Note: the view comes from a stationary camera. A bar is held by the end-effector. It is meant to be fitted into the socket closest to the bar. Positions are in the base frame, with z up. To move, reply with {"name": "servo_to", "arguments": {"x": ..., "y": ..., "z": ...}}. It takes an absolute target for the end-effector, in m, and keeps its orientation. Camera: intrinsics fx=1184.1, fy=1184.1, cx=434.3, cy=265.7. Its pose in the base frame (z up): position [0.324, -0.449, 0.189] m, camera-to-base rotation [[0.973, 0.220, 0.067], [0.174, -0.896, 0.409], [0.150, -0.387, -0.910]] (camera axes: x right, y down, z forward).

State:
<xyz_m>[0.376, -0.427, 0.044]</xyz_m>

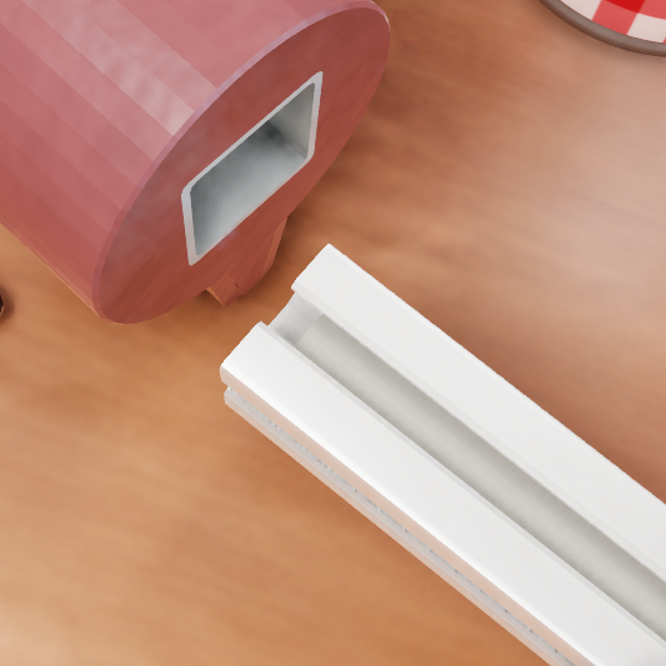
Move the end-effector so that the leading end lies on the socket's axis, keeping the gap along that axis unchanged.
{"name": "servo_to", "arguments": {"x": 0.383, "y": -0.416, "z": 0.047}}
